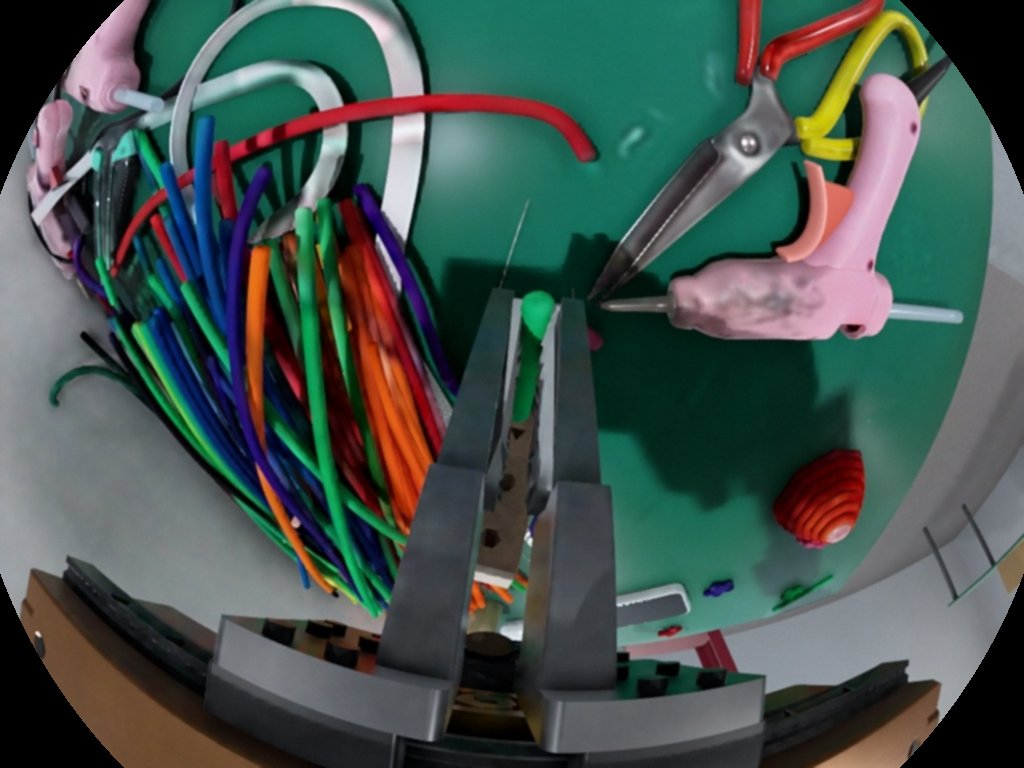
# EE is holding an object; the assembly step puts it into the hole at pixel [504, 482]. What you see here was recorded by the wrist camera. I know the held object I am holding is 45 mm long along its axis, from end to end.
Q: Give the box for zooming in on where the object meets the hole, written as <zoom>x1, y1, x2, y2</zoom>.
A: <zoom>360, 320, 600, 560</zoom>
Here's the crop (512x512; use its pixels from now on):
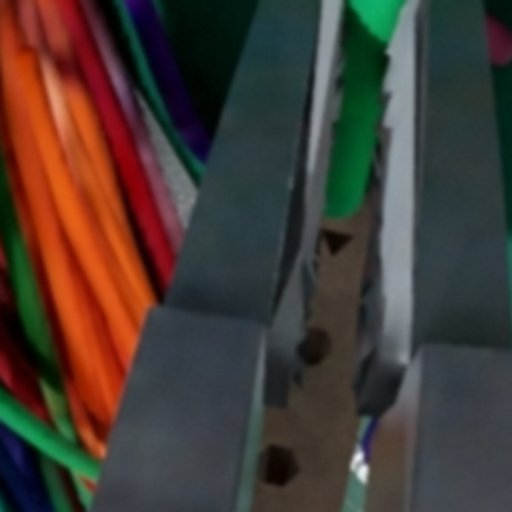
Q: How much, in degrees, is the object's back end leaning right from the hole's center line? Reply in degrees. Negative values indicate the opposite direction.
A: -0.7
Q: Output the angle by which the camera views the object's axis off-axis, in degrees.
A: 29.4°
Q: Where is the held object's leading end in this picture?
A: (337, 203)
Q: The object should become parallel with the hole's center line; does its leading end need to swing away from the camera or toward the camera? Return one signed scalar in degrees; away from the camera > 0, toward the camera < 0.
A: -5.1
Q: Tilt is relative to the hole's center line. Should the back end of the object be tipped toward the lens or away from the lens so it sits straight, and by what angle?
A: Away from the lens, 5.1°
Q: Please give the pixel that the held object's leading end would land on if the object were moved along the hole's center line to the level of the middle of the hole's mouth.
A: (318, 294)
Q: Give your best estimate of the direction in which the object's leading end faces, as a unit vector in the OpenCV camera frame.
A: [-0.07, 0.55, 0.83]
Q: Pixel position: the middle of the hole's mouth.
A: (308, 345)
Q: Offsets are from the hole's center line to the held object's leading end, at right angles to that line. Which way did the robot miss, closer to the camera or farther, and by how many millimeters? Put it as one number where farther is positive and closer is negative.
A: +9 mm
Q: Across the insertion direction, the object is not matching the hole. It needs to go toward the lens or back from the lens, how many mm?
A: Toward the lens, 9 mm.
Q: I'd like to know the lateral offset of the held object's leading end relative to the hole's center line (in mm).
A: 9 mm
